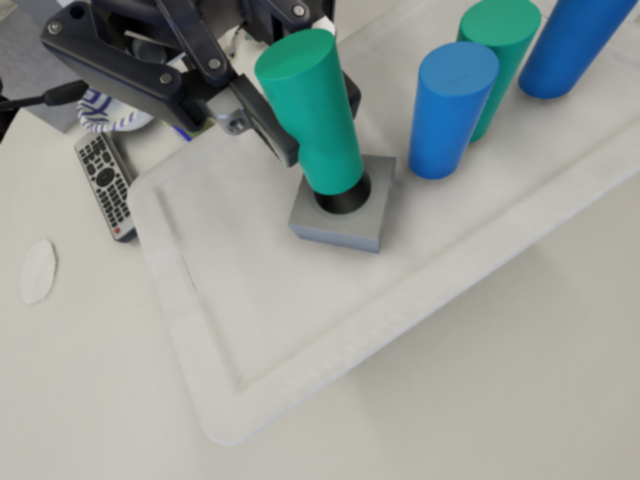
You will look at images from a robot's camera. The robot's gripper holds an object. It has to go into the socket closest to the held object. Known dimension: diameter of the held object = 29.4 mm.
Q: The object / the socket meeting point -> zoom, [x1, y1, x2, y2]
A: [210, 0, 470, 260]
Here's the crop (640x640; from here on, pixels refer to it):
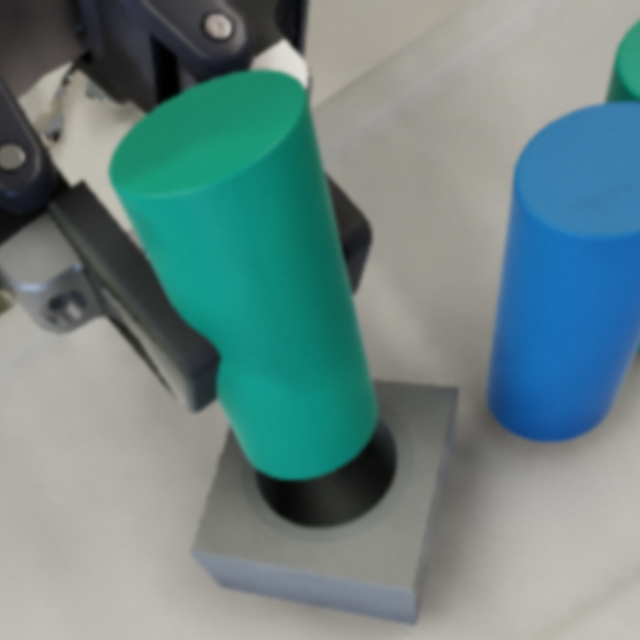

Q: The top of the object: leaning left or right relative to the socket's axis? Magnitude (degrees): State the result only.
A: 2 degrees left

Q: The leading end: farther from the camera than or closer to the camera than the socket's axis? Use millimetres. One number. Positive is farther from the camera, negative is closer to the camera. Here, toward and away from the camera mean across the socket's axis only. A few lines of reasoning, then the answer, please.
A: Leading end at [308, 425], socket at [324, 462]
Gap along the axis ≈ 6.0 mm
Pushed straight in, it lands at [313, 440]
Its miss has a component of 24.2 px farther from the camera
Scale that way ≈ 3.99 px/mm
Offset = 24.2 / 3.99 = 6.1 mm
Final answer: 6.1

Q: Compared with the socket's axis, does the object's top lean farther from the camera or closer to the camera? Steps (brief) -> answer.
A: If it were straight, the object would be seen about 34° from end-on
It's seen about 46° from end-on
Its top leans 46 - 34 = 12° farther from the camera, so its leading end points closer to the camera
Final answer: farther

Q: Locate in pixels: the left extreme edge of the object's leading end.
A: [243, 448]

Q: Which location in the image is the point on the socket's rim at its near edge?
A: [343, 524]

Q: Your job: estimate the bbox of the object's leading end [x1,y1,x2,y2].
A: [242, 375, 377, 481]

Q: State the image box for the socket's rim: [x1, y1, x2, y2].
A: [255, 400, 396, 527]

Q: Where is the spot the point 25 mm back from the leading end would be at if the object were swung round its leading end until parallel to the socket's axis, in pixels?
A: [285, 348]

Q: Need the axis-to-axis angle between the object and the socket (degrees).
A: 12
